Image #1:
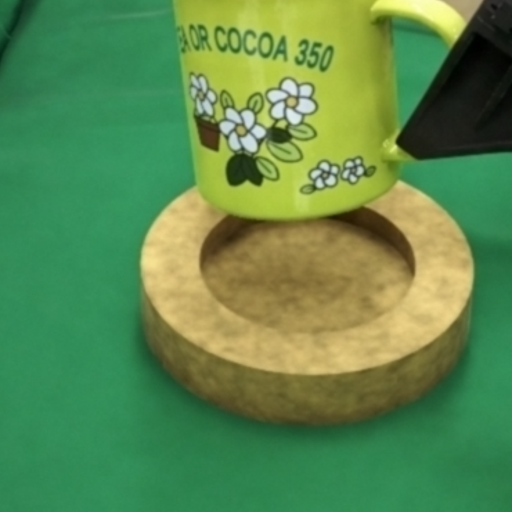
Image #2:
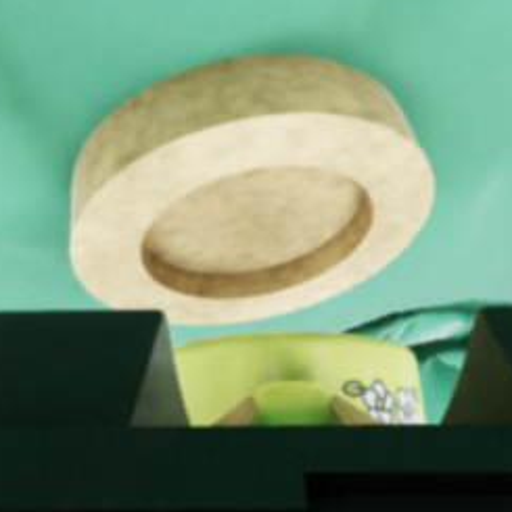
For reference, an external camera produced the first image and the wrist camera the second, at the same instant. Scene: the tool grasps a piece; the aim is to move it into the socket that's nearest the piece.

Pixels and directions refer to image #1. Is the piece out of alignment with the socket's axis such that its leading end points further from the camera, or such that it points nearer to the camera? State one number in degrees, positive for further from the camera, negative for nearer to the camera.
-15
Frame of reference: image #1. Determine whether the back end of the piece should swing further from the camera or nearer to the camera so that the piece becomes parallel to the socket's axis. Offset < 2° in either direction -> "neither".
Nearer
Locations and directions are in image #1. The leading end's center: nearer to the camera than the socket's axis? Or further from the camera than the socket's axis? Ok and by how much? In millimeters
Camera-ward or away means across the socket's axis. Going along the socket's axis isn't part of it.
1 mm further
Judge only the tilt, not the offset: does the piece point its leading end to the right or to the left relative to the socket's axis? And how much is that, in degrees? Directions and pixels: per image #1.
7° right
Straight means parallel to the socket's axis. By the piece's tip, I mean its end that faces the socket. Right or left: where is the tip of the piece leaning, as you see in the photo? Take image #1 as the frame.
right
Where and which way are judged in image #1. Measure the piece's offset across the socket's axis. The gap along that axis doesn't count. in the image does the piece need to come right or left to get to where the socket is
right
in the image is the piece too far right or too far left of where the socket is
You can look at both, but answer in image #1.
too far left
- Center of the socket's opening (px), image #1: (307, 261)
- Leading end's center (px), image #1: (299, 180)
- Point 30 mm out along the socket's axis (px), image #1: (309, 205)
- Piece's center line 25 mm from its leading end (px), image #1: (294, 123)
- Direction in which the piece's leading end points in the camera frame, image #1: [0.08, 0.89, 0.46]
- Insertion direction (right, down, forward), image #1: [-0.04, 0.74, 0.67]
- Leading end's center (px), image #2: (287, 355)
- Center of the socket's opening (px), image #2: (260, 240)
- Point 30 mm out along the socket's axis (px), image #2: (277, 315)
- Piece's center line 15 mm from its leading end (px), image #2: (288, 406)
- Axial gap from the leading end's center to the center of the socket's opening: 42 mm
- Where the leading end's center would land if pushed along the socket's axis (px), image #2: (261, 246)
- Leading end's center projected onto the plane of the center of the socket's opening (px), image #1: (297, 259)
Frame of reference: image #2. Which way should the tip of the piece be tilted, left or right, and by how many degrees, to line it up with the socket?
Left, 12 degrees
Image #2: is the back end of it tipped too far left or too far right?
left
